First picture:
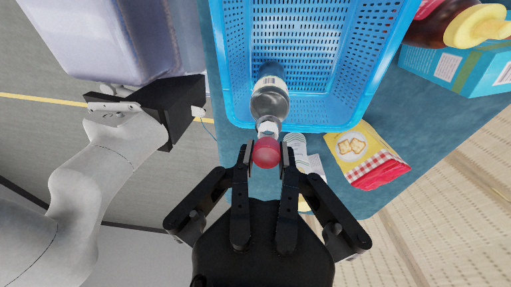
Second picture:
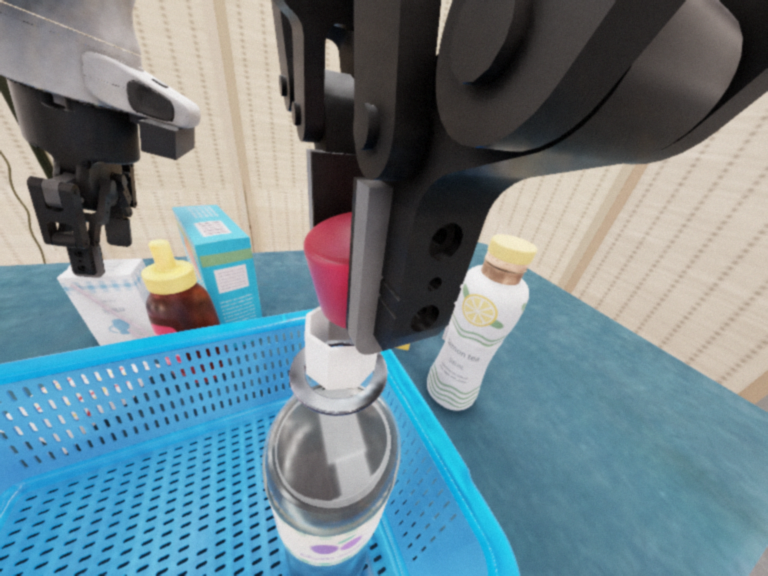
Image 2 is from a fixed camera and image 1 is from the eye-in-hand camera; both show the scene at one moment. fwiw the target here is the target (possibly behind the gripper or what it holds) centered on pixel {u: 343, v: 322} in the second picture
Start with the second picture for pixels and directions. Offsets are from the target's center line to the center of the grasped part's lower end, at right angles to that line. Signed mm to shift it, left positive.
6.9 mm
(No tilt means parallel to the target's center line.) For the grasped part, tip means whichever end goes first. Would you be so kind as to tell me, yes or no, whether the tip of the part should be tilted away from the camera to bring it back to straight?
No
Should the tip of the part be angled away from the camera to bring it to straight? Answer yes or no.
no
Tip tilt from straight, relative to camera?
6° away from the camera.
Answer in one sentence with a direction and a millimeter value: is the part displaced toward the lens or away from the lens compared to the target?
It is displaced 2.9 mm away from the lens.
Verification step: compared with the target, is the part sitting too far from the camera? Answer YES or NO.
YES
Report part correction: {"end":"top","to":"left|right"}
{"end":"top","to":"right"}
